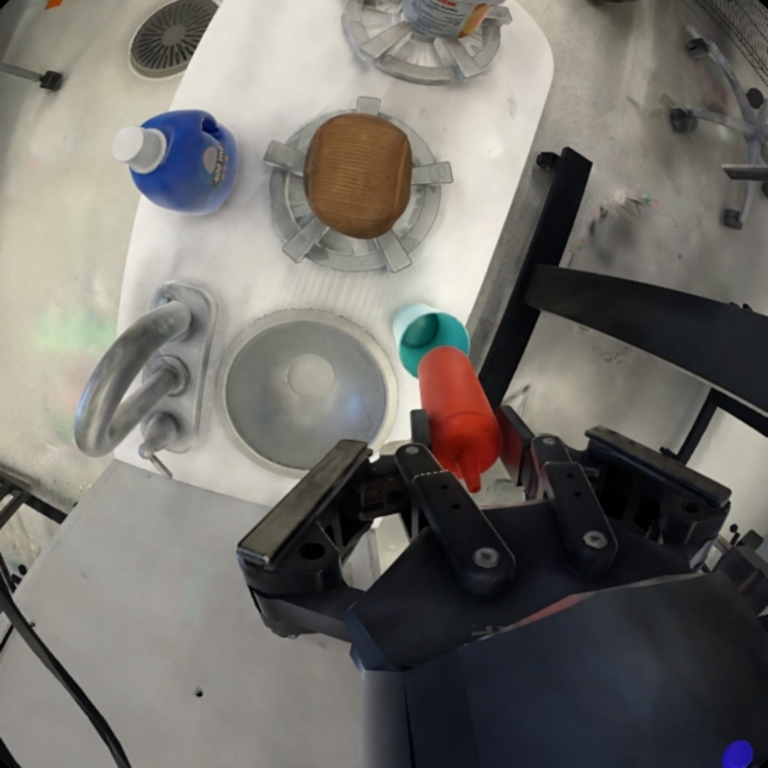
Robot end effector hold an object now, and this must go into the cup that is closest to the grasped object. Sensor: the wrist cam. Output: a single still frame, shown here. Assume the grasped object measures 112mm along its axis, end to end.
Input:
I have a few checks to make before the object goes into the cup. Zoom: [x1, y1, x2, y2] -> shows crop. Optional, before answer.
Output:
[340, 290, 570, 520]
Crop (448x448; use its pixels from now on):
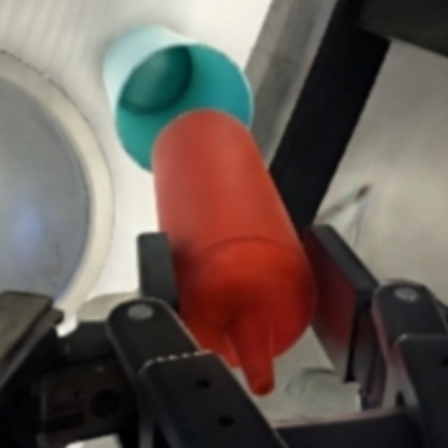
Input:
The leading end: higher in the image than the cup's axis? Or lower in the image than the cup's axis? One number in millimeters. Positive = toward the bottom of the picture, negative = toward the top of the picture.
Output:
10.7
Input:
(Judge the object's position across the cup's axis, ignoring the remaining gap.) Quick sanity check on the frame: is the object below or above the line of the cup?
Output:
Below
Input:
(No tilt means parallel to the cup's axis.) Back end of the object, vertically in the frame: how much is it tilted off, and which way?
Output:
3.6°, down
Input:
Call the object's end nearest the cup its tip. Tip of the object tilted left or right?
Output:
Right
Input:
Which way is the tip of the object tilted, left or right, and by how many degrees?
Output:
Right, 8.5 degrees
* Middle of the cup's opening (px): [185, 113]
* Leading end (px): [203, 156]
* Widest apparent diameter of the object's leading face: 103 px
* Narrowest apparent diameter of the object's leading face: 94 px
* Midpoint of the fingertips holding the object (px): [233, 264]
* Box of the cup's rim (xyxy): [117, 46, 250, 177]
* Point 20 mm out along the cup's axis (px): [200, 131]
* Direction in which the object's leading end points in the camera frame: [0.04, -0.43, 0.90]
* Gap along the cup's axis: 14.1 mm
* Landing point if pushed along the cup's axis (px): [192, 142]
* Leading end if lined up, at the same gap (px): [195, 125]
